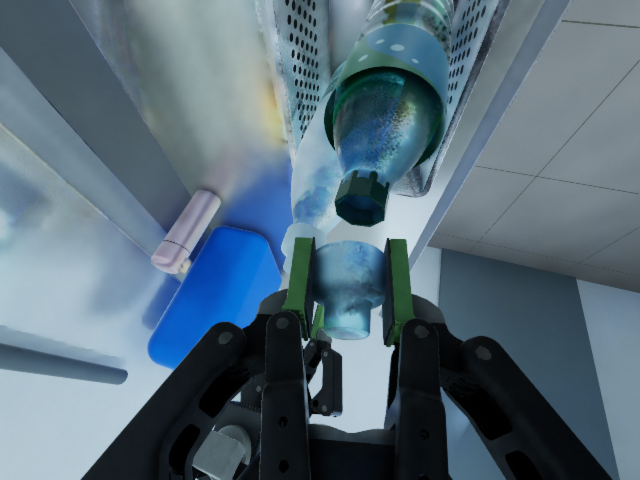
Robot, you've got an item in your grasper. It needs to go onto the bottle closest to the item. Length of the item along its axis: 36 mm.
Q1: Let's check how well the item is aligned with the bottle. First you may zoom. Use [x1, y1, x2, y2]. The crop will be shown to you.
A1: [210, 140, 460, 390]
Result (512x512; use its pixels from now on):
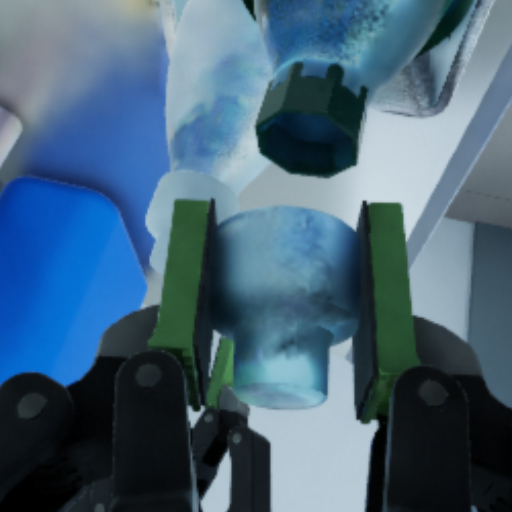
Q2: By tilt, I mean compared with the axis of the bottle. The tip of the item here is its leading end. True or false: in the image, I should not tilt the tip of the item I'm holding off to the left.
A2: True
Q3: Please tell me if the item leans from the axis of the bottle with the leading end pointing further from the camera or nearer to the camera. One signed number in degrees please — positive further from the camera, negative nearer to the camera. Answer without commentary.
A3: 1
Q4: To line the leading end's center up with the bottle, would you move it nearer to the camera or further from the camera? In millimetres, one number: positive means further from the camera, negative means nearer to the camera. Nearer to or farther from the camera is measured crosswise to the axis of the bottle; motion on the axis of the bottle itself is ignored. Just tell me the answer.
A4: 4.1
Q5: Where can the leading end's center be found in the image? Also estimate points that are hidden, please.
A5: [284, 242]
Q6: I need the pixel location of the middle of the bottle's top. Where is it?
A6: [306, 145]
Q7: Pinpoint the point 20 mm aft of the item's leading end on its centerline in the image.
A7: [282, 324]
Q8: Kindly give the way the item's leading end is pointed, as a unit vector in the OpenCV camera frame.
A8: [0.09, -0.84, 0.53]
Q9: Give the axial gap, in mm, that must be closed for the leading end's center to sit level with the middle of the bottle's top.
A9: 32.4 mm
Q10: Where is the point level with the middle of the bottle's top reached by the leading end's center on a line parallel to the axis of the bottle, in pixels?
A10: [312, 136]
